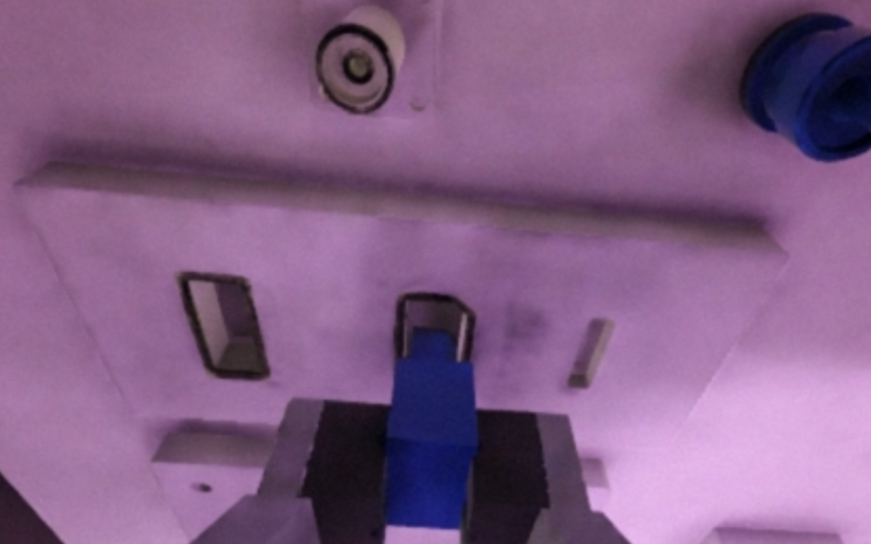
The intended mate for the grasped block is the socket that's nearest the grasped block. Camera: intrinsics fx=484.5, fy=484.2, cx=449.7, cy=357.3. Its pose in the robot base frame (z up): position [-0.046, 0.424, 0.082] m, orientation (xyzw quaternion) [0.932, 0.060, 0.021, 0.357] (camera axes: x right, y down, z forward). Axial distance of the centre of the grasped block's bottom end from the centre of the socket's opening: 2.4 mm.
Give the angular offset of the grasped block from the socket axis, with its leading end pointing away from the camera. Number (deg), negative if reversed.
0
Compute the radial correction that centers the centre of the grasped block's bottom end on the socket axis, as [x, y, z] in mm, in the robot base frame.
[0.0, 1.8, 0.0]
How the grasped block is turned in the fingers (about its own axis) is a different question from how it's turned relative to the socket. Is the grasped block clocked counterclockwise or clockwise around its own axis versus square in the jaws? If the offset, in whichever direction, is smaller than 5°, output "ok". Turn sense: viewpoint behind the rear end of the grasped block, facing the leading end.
ok
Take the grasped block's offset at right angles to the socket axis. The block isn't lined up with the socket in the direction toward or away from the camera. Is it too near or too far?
Too far
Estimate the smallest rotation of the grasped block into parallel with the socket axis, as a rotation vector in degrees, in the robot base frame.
[0, 0, 0]
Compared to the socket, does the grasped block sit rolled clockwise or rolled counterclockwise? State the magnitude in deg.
0°
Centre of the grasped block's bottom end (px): [431, 363]
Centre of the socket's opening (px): [433, 347]
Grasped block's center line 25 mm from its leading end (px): [426, 482]
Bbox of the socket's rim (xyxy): [402, 300, 466, 386]
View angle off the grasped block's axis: 43°
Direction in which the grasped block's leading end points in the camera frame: [0.00, -0.67, 0.74]
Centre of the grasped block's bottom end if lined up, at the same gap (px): [432, 356]
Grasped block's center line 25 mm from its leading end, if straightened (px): [426, 482]
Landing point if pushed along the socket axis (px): [432, 354]
